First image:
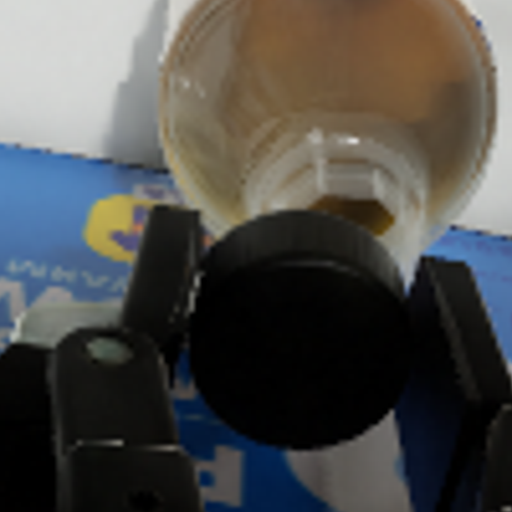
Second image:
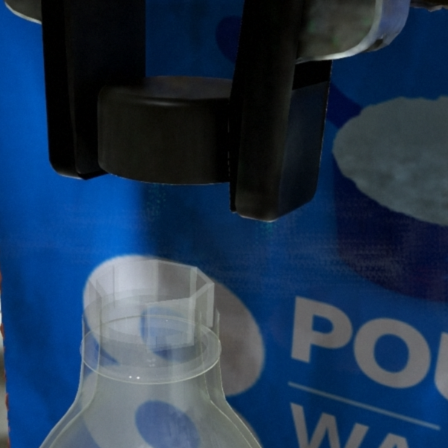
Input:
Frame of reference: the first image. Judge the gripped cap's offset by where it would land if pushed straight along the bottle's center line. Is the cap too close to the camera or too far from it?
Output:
Too close
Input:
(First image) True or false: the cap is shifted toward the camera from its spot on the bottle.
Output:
True
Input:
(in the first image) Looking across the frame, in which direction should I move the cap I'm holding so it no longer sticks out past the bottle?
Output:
To the right.
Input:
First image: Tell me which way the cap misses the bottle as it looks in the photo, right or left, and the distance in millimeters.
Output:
Left, 7.5 millimeters
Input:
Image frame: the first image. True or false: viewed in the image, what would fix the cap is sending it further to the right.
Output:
True
